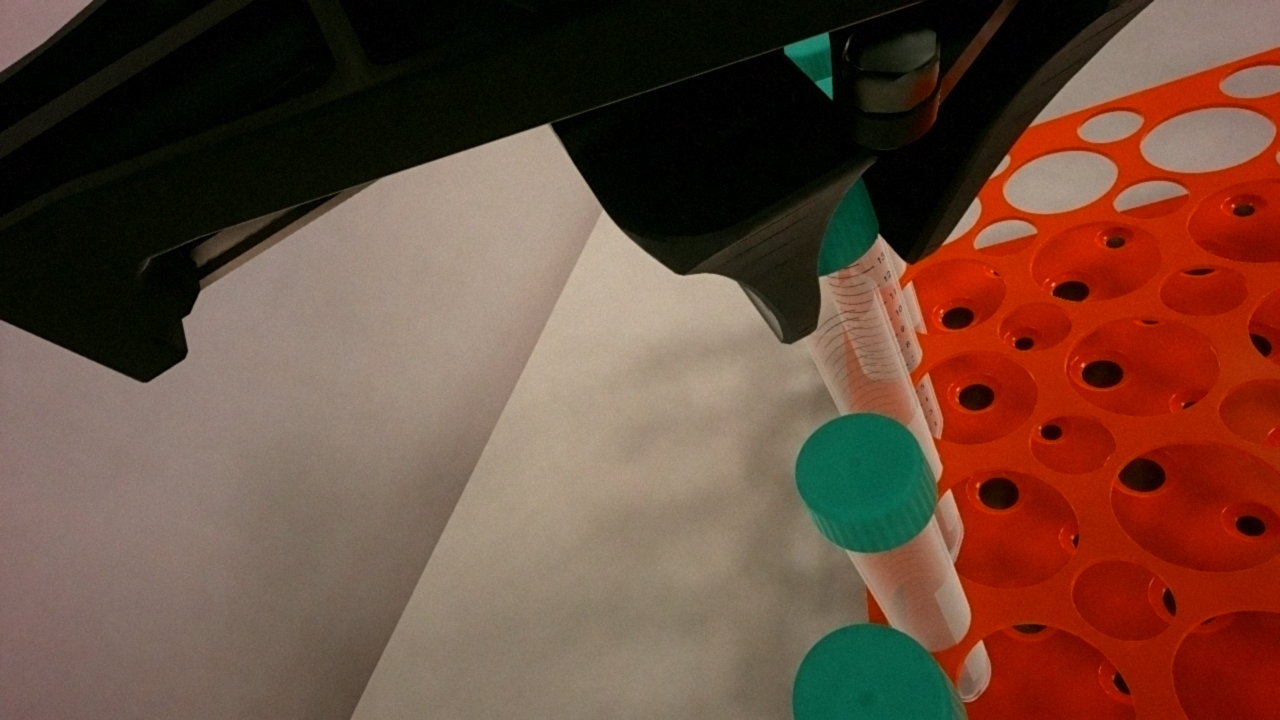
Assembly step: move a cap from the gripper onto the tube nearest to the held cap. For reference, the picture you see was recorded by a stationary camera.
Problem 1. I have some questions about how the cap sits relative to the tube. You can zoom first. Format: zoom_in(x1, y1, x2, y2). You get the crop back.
zoom_in(740, 160, 930, 350)
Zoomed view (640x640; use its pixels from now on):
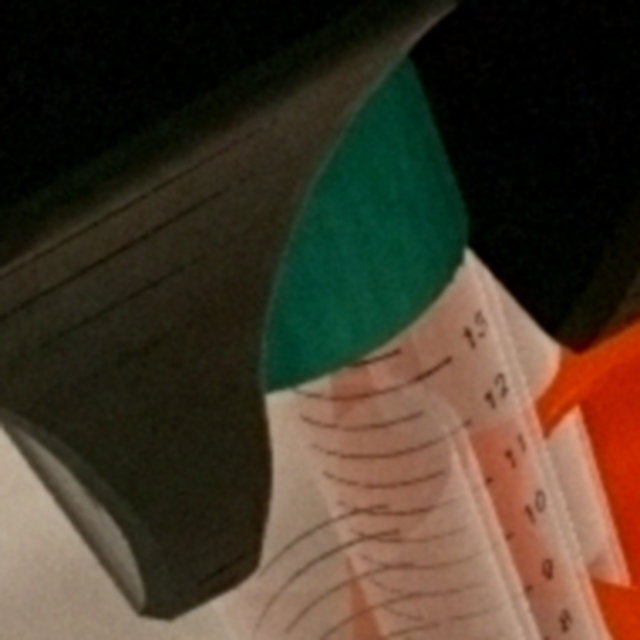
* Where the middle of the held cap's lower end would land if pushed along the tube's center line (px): (332, 420)
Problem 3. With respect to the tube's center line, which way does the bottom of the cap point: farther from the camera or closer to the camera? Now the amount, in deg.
Closer, 4.7 degrees
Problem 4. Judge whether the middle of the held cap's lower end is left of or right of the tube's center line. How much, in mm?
Right, 2.0 mm
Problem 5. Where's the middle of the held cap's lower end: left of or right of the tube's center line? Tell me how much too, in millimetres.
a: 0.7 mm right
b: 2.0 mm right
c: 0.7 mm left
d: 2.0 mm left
b
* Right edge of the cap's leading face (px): (463, 203)
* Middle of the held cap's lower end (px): (273, 277)
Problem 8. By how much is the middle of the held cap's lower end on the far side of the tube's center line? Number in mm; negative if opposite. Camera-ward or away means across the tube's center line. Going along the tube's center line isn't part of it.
4.3
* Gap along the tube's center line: 11.6 mm
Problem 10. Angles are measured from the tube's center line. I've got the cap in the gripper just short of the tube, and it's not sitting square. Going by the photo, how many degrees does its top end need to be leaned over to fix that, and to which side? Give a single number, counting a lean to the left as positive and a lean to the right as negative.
2.5°
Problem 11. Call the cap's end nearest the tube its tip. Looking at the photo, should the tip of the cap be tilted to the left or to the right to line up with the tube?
To the right.
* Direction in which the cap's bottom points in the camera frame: [0.42, 0.69, 0.59]
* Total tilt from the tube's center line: 5.3 degrees
